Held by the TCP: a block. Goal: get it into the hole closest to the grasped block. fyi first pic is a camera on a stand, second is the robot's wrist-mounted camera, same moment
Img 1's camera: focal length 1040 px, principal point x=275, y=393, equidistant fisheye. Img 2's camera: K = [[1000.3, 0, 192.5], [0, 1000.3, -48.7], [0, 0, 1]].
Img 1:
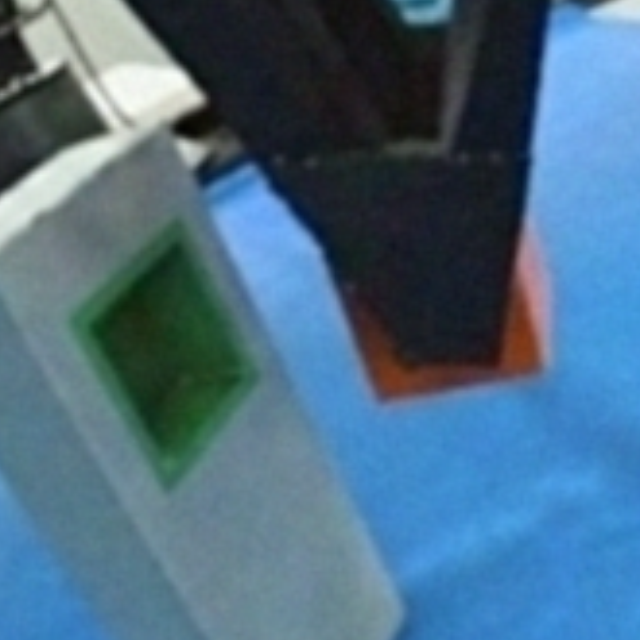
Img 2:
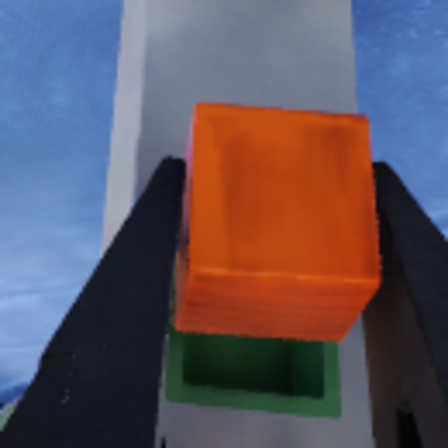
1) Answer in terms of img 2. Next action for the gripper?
Swing the block's rear end 13° to the right and 4° toward the bottom of the picture, pivoting on its leading end. Shift the block 10.4 mm to the right and 1.0 mm toward the bottom of the picture. Then push it straight in.
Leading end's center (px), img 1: x=363, y=290
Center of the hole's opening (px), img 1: x=173, y=351
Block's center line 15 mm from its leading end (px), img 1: x=462, y=268
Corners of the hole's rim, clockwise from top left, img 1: x=87, y=325, x=178, y=238, x=246, y=372, x=169, y=470
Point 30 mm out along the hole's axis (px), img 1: x=339, y=324
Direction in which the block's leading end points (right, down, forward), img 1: [-0.91, 0.18, 0.38]
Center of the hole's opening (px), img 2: x=255, y=314
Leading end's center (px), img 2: x=258, y=255
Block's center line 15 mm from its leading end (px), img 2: x=273, y=216
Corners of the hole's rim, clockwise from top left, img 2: x=188, y=233, x=319, y=252, x=325, y=399, x=182, y=384
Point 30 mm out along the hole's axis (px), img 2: x=322, y=266
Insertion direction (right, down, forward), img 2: [-0.31, 0.54, 0.79]
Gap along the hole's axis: 29.2 mm
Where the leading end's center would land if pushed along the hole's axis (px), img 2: x=200, y=304
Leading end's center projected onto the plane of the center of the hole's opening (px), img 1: x=207, y=318
